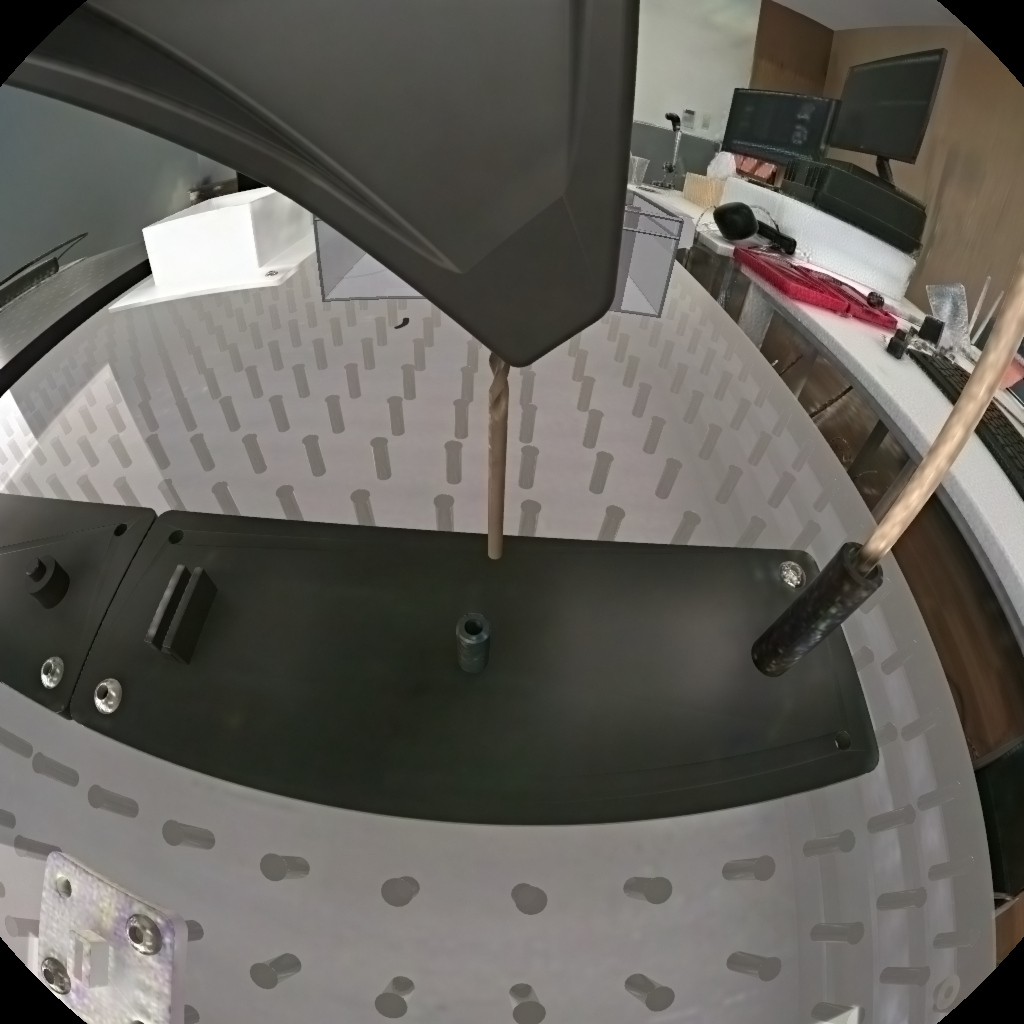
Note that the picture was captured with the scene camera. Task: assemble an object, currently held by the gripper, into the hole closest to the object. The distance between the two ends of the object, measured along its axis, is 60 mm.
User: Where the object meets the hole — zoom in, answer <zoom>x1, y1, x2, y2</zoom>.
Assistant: <zoom>350, 390, 610, 650</zoom>
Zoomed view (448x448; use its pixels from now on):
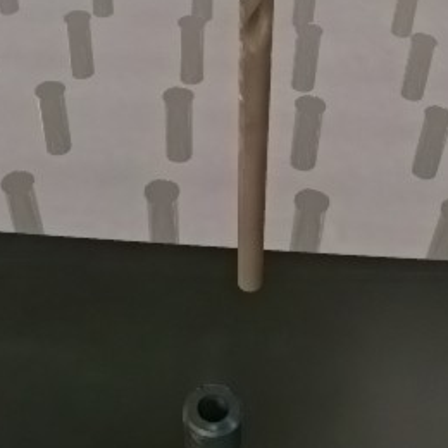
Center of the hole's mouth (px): (212, 408)
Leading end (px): (249, 283)
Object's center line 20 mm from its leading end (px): (252, 129)
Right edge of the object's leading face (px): (262, 283)
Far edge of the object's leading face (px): (250, 273)
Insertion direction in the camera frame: [-0.07, 0.67, 0.74]
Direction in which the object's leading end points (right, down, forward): [-0.04, 0.65, 0.76]
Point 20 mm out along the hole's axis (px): (214, 298)
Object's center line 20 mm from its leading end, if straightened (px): (262, 123)
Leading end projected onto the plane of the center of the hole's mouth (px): (243, 368)
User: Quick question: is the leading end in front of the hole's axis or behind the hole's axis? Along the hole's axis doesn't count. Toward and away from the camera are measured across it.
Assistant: Behind
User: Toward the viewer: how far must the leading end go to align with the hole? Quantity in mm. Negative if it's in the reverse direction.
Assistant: 5
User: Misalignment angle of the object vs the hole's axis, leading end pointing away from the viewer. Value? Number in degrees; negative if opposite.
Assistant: 2.1
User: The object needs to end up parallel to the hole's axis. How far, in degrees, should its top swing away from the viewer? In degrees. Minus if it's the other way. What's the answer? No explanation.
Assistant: 2.1
